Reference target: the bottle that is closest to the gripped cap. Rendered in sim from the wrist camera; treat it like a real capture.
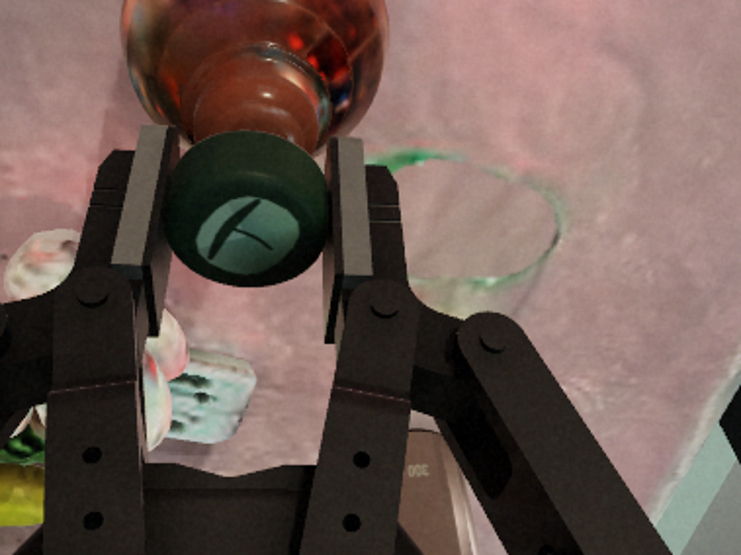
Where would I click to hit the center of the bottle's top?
(255, 147)

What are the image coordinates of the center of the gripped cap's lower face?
(251, 187)

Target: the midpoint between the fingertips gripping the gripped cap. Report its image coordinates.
(251, 183)

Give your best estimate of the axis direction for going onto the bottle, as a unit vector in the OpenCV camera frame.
[-0.09, -0.60, 0.79]

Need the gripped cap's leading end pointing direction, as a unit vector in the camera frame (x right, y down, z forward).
[-0.07, -0.63, 0.77]

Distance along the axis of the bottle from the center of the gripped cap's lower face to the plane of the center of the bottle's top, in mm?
6.8 mm

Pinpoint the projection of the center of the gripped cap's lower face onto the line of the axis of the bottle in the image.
(254, 166)

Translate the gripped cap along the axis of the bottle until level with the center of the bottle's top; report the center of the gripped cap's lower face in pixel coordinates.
(252, 168)

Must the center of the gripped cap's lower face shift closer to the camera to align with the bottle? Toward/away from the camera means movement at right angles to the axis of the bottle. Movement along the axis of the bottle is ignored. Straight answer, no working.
Yes

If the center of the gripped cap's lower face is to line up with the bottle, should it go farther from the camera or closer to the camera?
Closer

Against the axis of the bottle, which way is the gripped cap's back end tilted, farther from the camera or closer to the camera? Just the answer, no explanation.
Farther

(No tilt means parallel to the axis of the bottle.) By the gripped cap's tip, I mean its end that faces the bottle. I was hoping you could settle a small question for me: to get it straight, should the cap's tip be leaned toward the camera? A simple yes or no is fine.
No

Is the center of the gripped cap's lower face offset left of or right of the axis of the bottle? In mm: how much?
0.5 mm left

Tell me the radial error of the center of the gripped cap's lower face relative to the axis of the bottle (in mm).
5.1
